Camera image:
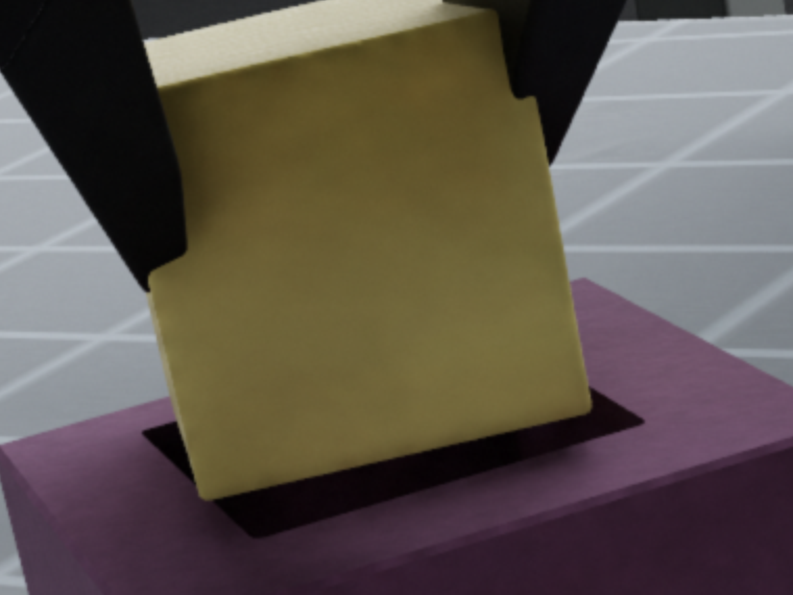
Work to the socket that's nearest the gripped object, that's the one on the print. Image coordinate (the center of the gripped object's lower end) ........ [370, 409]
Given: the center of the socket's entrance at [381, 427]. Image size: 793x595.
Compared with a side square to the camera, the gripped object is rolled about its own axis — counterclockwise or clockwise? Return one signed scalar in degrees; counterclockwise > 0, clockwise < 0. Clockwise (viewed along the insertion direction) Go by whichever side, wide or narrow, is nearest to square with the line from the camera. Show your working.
Across its lower end, its midline runs from [182, 452] to [557, 366]
Square to the camera, that would run from [182, 449] to [559, 369]
So it's rolled about 4° counterclockwise
=> 4

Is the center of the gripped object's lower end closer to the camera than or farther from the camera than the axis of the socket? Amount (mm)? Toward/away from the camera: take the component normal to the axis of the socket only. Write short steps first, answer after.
Lower end at [370, 409], socket at [381, 427]
Gap along the axis ≈ 2.0 mm
Pushed straight in, it lands at [374, 429]
Its miss has a component of 1.2 px closer to the camera
Scale that way ≈ 3.54 px/mm
Offset = 1.2 / 3.54 = 0.3 mm
=> 0.3 mm closer

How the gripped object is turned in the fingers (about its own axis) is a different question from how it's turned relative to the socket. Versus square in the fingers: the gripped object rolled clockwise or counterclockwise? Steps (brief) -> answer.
Across its lower end, its midline runs from [182, 452] to [557, 366]
Square in the fingers, that would run from [186, 460] to [549, 359]
So it's rolled about 9° clockwise
=> Clockwise

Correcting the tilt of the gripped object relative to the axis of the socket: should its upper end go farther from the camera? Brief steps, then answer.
Lower end at [370, 409]
30 mm back along its center line: [301, 81]
If it were straight, that would be at [305, 84]
The difference has a component of 3.4 px farther from the camera
At about 2.37 px/mm, that's 3.4 / 2.37 = 1.4 mm
Its upper end leans asin(1.4 / 30) = 3° that way, so its lower end points closer to the camera
=> No

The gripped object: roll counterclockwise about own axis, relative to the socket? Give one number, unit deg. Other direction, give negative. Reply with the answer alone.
-11

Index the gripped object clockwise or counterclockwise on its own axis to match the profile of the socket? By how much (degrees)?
11° counterclockwise

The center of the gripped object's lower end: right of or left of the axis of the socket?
Left

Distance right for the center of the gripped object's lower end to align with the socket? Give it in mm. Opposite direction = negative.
0.6

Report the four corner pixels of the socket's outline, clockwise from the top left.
[140, 431], [495, 328], [649, 422], [248, 542]

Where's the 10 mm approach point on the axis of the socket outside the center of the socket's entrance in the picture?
[360, 322]

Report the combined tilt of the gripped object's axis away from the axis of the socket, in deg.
3
